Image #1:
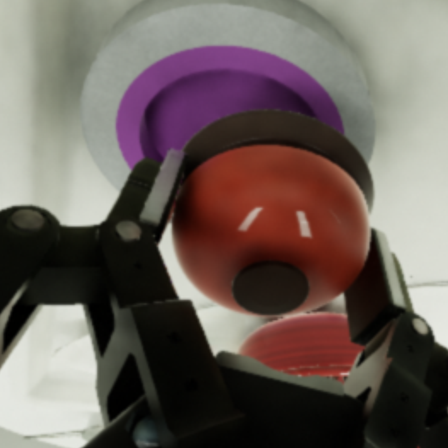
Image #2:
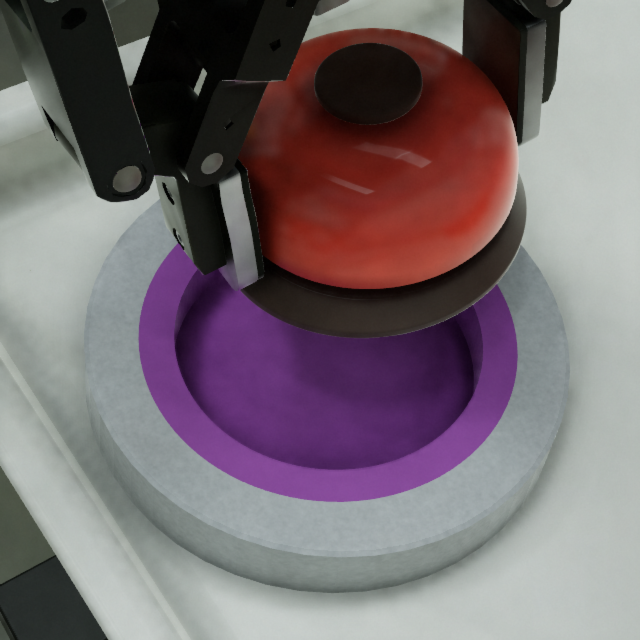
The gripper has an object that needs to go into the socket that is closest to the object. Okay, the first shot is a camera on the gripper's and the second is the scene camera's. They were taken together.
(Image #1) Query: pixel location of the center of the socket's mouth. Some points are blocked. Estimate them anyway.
(234, 151)
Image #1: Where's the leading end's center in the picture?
(273, 196)
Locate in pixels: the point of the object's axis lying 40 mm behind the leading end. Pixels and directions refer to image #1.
(267, 283)
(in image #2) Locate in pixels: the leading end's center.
(368, 215)
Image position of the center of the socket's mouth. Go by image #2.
(329, 337)
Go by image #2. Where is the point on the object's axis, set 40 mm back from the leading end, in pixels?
(365, 93)
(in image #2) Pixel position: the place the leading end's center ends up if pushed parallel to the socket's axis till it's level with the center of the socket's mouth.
(354, 288)
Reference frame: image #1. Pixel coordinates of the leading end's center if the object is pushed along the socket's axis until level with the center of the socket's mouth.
(272, 145)
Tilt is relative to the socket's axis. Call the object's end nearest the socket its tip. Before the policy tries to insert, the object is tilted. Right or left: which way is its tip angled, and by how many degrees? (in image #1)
Right, 4 degrees
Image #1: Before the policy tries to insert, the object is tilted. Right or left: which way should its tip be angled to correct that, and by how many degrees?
Left, 4 degrees
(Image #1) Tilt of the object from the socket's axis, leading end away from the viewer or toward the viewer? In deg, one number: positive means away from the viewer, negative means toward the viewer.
7
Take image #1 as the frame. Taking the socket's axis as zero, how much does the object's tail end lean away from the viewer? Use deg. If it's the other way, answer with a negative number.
-7
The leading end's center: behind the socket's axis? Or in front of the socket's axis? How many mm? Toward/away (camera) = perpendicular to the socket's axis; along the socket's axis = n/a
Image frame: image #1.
in front, 3.9 mm
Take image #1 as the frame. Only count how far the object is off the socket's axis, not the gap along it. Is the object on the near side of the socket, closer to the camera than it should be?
Yes
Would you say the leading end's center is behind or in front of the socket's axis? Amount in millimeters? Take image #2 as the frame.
behind, 15.5 mm
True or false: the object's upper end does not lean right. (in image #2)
true
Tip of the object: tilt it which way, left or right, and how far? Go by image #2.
8° to the left
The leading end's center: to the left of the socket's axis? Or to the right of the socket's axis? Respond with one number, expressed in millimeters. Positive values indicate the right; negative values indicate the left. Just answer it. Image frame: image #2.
3.8
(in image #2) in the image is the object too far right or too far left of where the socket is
too far right
